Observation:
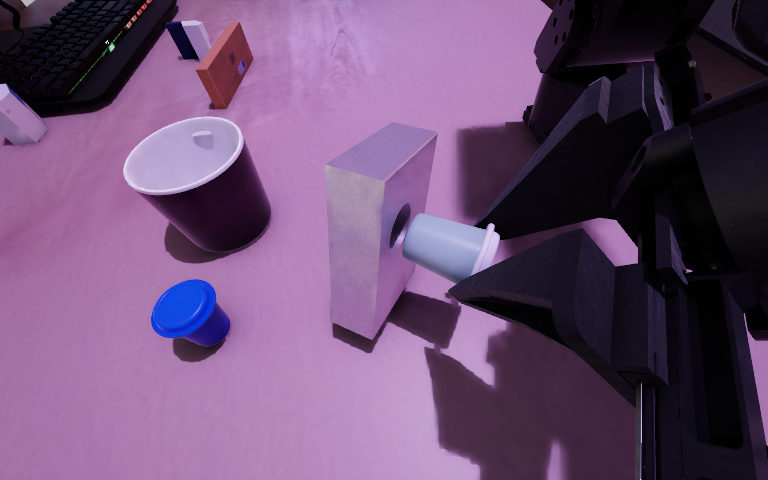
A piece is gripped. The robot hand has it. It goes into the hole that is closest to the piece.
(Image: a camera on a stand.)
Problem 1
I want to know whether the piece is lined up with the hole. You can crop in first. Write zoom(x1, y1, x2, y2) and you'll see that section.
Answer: zoom(350, 170, 510, 330)
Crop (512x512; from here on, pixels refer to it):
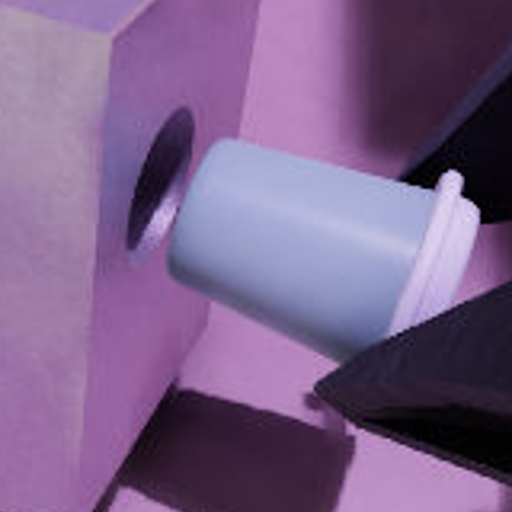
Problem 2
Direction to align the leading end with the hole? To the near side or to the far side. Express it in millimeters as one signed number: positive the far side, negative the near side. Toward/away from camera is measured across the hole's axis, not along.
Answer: 0.7
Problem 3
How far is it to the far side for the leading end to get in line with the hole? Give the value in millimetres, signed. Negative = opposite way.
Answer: 0.7
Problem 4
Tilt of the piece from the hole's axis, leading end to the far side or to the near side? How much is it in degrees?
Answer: Near side, 5°
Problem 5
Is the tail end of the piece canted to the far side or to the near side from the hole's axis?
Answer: Far side
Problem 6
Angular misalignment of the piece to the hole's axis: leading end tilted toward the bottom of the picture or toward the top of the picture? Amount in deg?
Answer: Up, 2°
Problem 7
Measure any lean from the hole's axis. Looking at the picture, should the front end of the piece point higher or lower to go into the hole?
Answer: lower
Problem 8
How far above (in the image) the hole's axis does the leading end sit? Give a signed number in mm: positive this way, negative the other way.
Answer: -1.6
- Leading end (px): (192, 207)
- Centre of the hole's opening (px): (161, 186)
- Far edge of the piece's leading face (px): (203, 210)
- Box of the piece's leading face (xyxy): [162, 136, 221, 277]
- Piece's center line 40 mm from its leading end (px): (433, 297)
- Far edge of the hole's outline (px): (181, 193)
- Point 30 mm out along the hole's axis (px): (337, 244)
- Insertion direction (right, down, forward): [-0.90, -0.31, 0.31]
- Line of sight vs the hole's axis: 74°
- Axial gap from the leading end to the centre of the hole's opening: 6.3 mm
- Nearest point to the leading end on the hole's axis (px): (196, 198)
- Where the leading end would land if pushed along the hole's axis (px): (157, 195)
